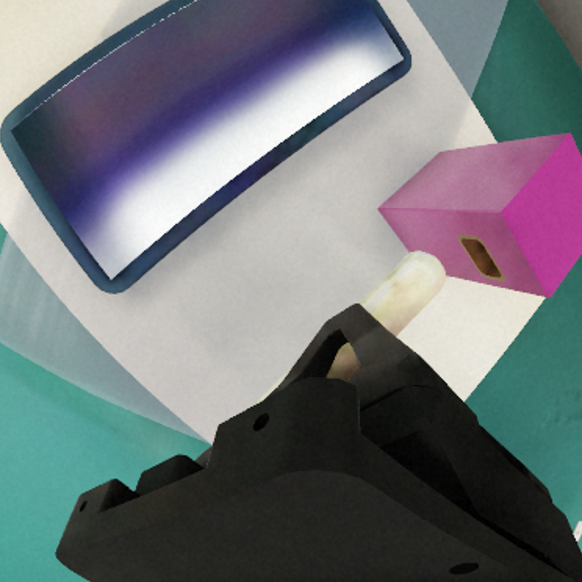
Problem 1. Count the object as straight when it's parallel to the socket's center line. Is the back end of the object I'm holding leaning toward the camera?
No.
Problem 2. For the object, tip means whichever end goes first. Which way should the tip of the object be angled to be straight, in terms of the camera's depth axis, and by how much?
Away from the camera, 4°
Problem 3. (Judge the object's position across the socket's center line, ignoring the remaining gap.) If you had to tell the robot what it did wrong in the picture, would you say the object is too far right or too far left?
I'd say it's too far left.
